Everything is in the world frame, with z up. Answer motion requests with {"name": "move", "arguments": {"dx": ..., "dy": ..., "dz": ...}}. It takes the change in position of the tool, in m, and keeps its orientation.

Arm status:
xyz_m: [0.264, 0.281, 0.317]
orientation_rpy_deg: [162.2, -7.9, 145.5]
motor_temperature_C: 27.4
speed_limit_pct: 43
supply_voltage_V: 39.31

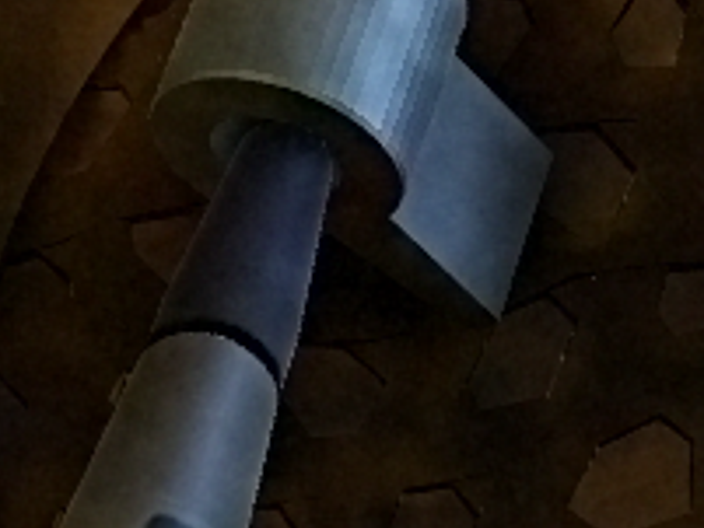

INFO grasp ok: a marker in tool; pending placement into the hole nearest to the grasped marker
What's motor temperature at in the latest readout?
27.4 C
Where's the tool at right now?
[0.264, 0.281, 0.317]
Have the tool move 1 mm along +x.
{"name": "move", "arguments": {"dx": 0.001, "dy": 0.000, "dz": 0.000}}
